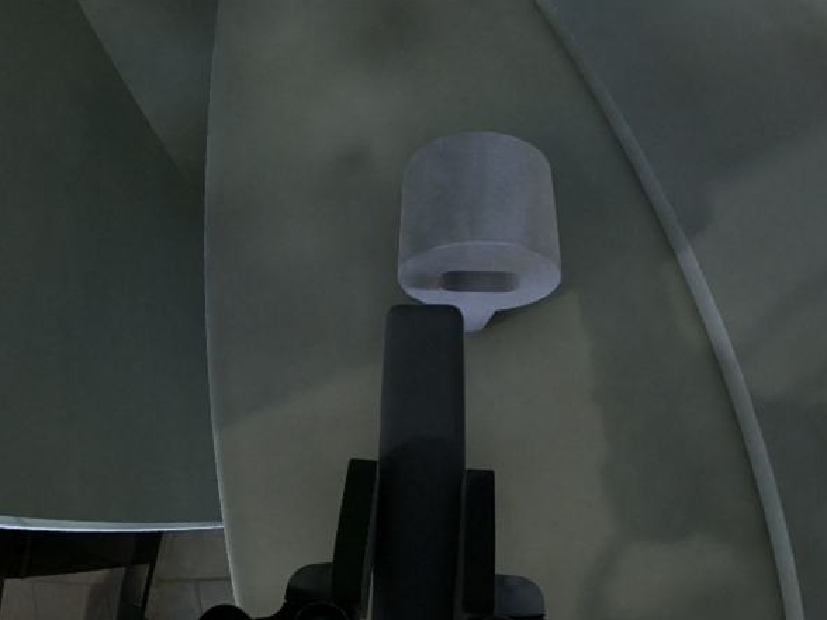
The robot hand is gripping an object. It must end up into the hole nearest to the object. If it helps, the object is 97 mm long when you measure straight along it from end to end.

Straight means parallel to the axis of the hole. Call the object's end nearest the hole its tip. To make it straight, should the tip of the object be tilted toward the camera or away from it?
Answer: The tip should be tilted 4° toward the camera.
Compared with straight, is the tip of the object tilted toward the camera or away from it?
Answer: The tip is tilted 4° away from the camera.
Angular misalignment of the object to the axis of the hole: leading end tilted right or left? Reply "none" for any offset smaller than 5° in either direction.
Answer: none
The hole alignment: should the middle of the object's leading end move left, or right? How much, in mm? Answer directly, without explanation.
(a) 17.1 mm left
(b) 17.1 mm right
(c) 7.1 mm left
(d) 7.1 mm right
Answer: b
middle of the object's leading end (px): [424, 308]
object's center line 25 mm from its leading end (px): [423, 386]
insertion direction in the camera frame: [0.05, -0.90, 0.43]
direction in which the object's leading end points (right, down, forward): [0.03, -0.87, 0.49]
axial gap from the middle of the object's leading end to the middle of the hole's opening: 9.1 mm
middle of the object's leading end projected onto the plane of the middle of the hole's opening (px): [425, 280]
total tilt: 4°
